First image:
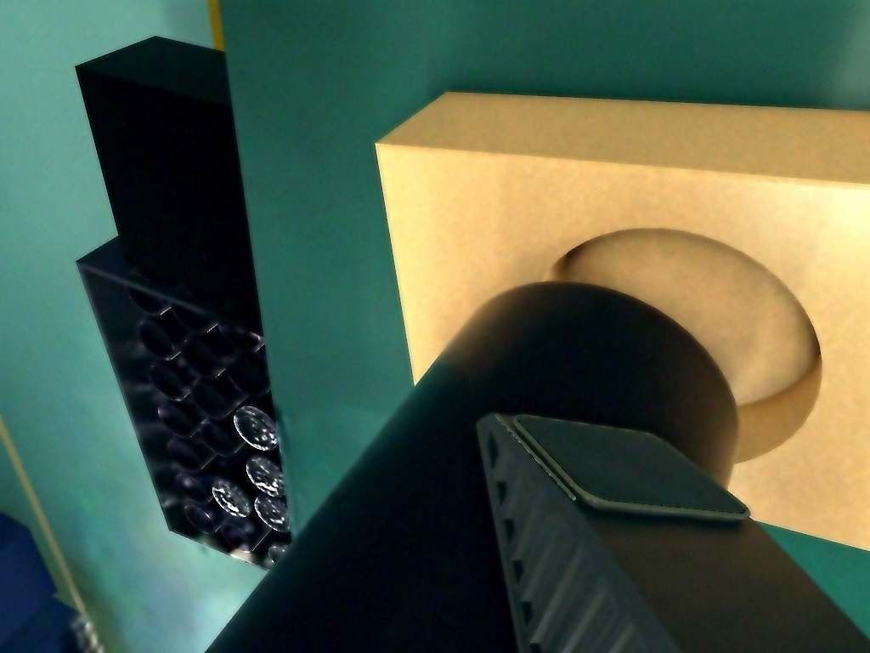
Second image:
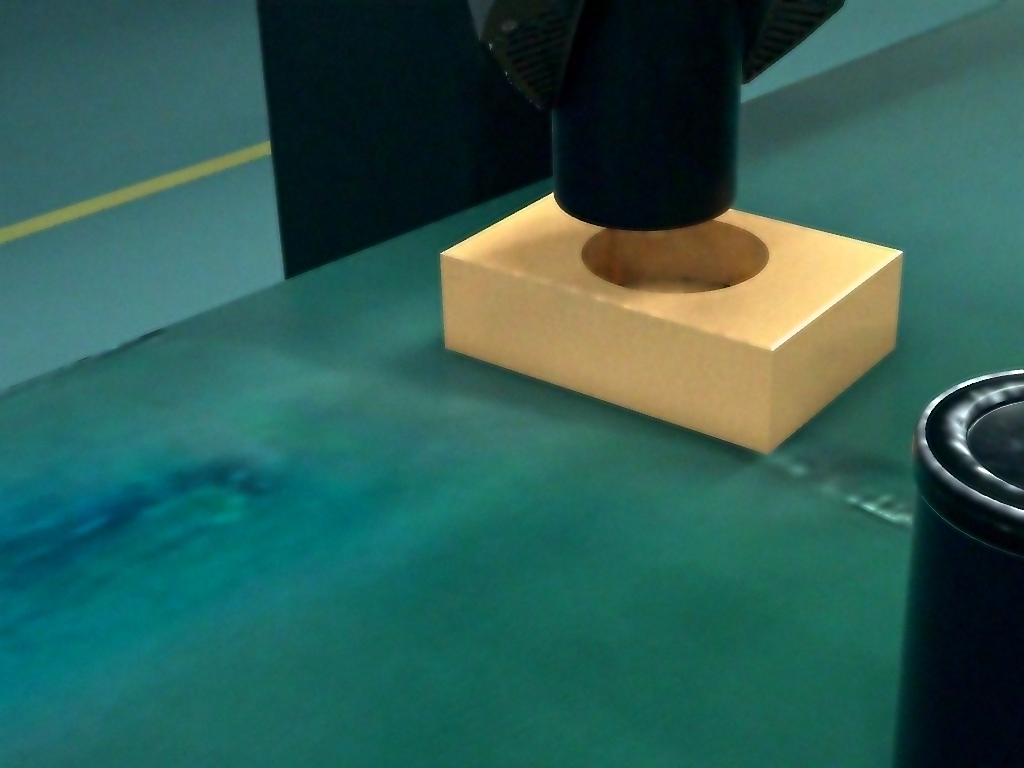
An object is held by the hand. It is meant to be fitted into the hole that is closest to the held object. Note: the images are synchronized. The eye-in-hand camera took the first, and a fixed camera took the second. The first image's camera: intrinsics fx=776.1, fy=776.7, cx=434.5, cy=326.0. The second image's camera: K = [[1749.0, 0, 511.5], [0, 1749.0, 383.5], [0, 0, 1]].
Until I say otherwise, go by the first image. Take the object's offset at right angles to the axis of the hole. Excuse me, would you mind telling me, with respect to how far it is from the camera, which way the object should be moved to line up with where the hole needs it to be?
Nearer the camera

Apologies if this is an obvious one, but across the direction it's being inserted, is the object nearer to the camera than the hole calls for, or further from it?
further

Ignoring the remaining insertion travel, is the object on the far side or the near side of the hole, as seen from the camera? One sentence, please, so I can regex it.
It is on the far side.

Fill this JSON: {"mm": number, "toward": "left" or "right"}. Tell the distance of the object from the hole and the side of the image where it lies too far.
{"mm": 9.9, "toward": "left"}

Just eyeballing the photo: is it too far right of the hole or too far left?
It's too far left.

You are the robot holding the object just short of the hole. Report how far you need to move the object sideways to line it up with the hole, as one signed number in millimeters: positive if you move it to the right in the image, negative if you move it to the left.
+9.9 mm
